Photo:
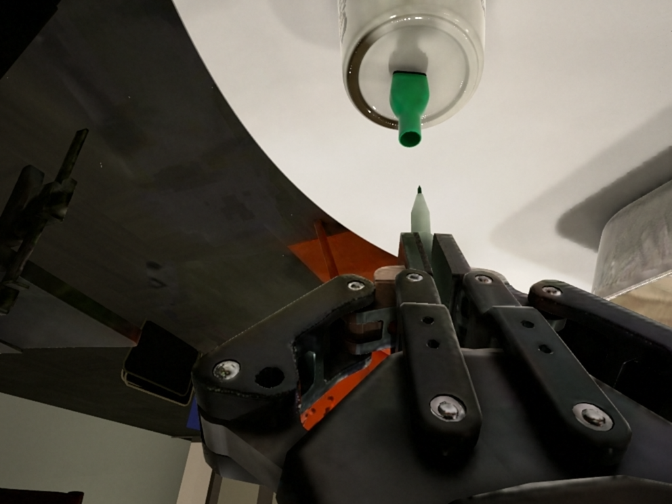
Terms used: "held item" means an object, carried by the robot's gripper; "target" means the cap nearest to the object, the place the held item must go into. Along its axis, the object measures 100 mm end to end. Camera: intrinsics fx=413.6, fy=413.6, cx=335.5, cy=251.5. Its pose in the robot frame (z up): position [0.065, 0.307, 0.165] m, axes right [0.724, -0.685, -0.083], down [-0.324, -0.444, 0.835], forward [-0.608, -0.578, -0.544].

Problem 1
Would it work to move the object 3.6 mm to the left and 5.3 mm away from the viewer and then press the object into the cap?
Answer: Not yet. That move goes the wrong way. Swing the object's back end 14° toward the viewer, pivoting on its leading end. Shift the object 3.6 mm to the left and 5.3 mm toward the viewer. Then push it straight in.
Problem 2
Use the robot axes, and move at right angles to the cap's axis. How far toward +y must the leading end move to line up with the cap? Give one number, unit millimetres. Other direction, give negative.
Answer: +6.4
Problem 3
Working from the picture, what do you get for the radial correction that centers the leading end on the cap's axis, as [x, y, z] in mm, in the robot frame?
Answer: [-0.1, 6.4, 0.0]
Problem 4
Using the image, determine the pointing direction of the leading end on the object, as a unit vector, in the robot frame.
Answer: [0.13, 0.21, -0.97]
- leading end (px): (419, 184)
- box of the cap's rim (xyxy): [400, 131, 420, 146]
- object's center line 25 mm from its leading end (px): (421, 236)
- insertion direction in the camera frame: [0.08, -0.84, 0.54]
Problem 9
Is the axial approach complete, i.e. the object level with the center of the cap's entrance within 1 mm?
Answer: no
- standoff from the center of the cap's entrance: 24.1 mm
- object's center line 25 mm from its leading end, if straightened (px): (420, 229)
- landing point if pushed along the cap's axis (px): (418, 147)
